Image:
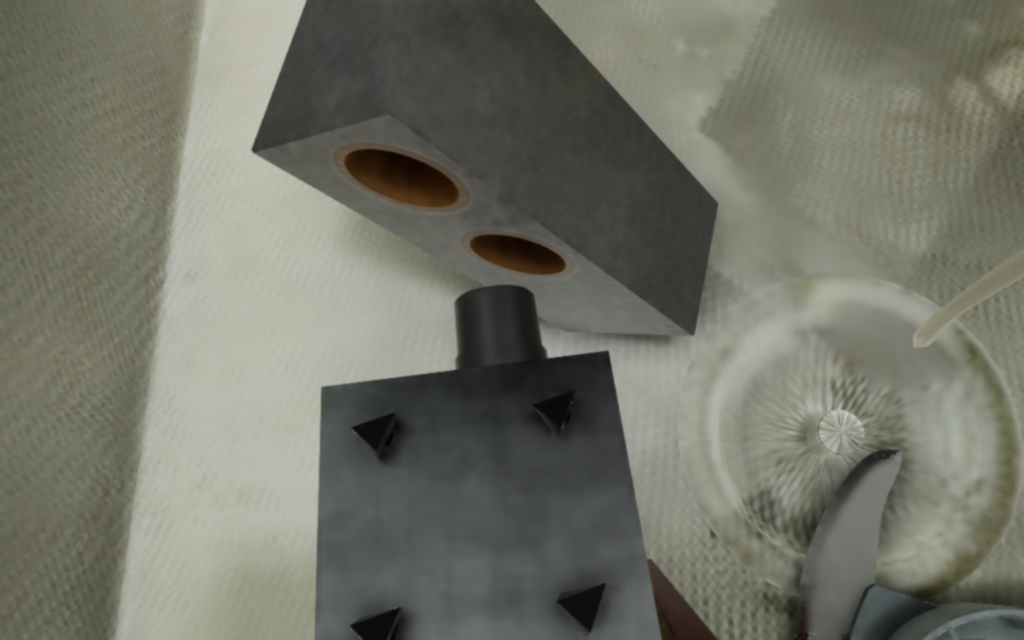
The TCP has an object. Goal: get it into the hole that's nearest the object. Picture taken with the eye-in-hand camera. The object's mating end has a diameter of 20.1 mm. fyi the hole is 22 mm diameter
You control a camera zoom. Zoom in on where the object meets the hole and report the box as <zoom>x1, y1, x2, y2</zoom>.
<zoom>390, 150, 660, 420</zoom>
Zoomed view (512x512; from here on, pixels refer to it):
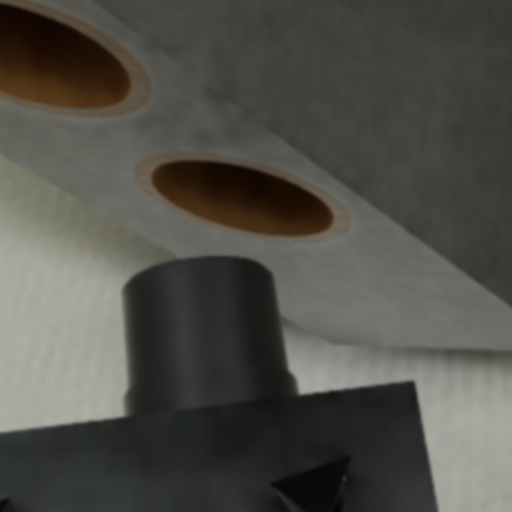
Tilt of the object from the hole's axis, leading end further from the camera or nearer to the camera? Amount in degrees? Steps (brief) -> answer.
If it were straight, the object would be seen about 75° from end-on
It's seen about 73° from end-on
Its rear end leans 75 - 73 = 2° nearer to the camera, so its leading end points further from the camera
=> 2 degrees further
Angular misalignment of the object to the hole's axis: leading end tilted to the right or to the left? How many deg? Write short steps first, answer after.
Leading end at [196, 278]
10 mm back along its center line: [206, 364]
If it were straight, that would be at [174, 362]
The difference has a component of 31.5 px to the right
At about 9.05 px/mm, that's 31.5 / 9.05 = 3.5 mm
Its rear end leans asin(3.5 / 10) = 20° that way, so its leading end points to the left
=> 20 degrees left
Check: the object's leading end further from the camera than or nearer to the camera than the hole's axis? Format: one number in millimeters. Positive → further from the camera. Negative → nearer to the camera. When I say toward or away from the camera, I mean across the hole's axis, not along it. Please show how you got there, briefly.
Leading end at [196, 278], hole at [241, 200]
Gap along the axis ≈ 11.7 mm
Pushed straight in, it lands at [220, 183]
Its miss has a component of 11.5 px nearer to the camera
Scale that way ≈ 2.88 px/mm
Offset = 11.5 / 2.88 = 4.0 mm
=> -4.0
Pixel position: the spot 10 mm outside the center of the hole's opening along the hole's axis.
[221, 279]
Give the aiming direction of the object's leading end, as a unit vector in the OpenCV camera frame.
[-0.12, -0.96, 0.25]
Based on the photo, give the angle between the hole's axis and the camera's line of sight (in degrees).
71
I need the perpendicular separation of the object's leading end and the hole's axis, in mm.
4.9
